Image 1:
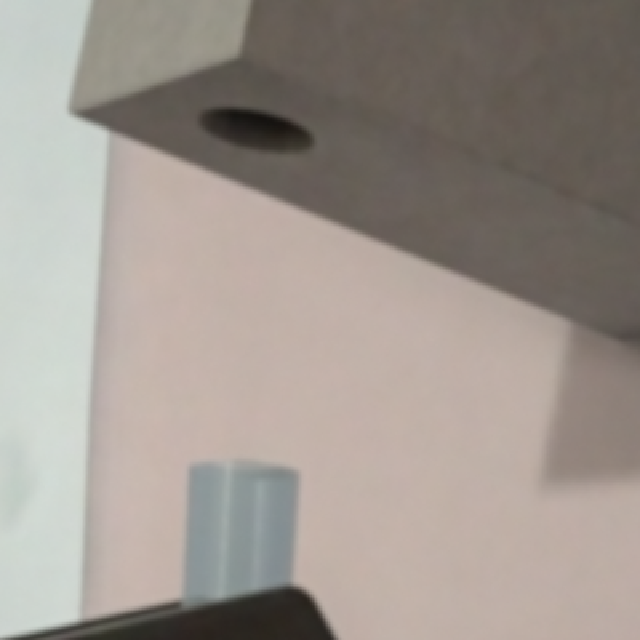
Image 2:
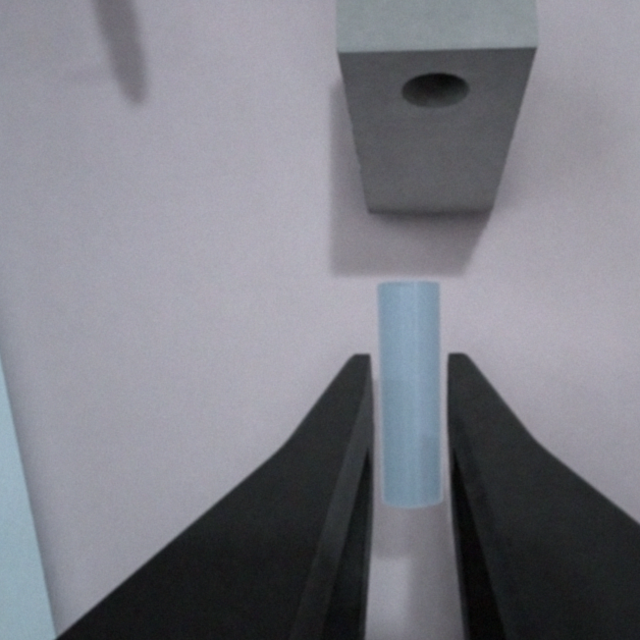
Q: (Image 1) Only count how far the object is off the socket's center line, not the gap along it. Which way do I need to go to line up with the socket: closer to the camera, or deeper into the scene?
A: Closer to the camera.

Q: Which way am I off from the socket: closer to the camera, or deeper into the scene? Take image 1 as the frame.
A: Deeper into the scene.

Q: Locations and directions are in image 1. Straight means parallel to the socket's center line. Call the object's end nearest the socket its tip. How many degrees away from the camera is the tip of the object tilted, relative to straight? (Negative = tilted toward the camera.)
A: -6°

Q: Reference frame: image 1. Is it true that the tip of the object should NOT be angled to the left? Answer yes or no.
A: yes

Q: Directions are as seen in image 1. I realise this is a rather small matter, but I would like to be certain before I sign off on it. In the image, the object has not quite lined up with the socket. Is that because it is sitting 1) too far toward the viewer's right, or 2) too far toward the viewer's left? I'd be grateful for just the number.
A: 1
